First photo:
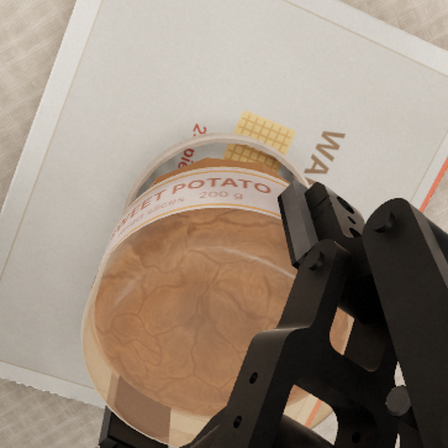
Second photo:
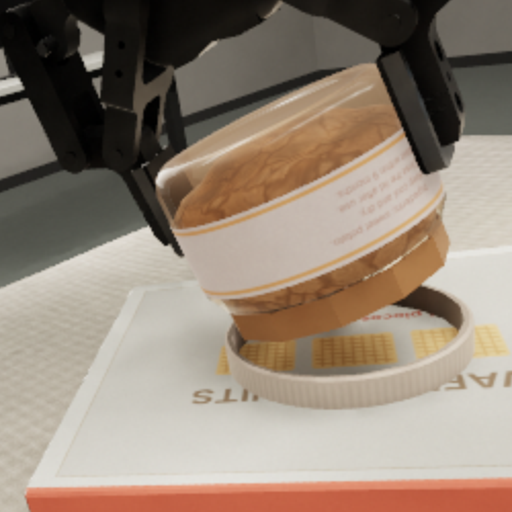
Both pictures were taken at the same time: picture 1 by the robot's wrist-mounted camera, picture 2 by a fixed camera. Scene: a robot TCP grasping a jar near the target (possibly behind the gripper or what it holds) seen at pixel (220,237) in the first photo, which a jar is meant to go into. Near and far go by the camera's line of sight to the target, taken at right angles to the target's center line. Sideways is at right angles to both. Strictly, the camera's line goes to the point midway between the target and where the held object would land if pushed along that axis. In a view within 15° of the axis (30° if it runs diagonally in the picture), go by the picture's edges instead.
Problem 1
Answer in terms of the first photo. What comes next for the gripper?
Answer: Tilt the jar's back end 12° to the right and 10° nearer to the camera, pivoting on its leading end. Move the jar 0.10 cm to the right. Then guide it straight in.
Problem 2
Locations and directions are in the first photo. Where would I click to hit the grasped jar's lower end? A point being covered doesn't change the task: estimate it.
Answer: (222, 248)
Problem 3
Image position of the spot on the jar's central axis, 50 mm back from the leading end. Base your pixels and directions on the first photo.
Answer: (218, 336)
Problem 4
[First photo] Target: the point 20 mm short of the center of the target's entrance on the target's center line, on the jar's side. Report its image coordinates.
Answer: (227, 253)
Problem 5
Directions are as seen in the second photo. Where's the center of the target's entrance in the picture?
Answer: (342, 322)
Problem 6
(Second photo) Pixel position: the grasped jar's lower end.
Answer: (336, 285)
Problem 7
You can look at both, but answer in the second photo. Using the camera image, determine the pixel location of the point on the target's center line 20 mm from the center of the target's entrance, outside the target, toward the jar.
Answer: (336, 269)
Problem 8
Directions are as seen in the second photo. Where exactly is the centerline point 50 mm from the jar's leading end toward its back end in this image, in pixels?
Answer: (278, 154)
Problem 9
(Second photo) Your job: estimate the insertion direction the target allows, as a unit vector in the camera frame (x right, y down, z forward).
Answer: [0.22, 0.90, 0.38]
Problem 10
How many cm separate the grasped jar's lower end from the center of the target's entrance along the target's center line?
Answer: 1.40 cm
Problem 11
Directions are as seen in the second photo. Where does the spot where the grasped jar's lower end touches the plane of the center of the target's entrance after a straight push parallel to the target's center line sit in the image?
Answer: (340, 321)
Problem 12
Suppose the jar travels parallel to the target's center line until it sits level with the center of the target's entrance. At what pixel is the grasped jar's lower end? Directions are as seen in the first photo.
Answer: (218, 237)
